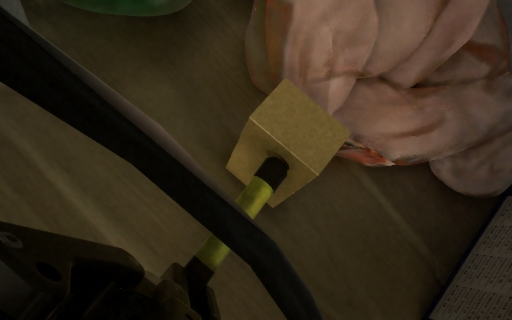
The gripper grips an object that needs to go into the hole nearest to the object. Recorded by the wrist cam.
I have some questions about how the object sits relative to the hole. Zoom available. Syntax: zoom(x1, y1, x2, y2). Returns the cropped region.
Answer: zoom(230, 120, 330, 220)
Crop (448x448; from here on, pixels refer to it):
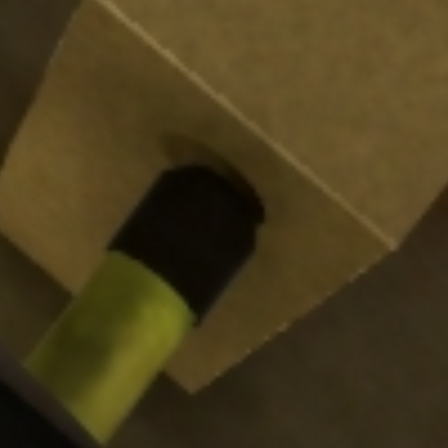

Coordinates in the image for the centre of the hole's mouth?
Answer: (212, 177)

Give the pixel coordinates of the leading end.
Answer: (225, 190)

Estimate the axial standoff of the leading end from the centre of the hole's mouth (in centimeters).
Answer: 0.33

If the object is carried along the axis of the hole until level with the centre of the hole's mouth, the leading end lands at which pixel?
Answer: (242, 169)

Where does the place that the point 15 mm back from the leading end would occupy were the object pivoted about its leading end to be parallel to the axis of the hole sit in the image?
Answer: (141, 290)

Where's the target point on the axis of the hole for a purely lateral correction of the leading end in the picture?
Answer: (195, 197)

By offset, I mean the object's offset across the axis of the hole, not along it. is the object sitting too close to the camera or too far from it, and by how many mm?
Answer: too close to the camera, 7.4 mm

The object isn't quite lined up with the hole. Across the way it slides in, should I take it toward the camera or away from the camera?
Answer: away

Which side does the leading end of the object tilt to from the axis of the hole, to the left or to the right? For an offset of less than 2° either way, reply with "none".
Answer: none

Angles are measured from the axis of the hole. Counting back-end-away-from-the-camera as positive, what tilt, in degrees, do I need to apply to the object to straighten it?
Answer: -5 degrees

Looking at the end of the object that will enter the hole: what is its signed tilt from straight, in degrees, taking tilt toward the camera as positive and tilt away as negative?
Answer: 5°
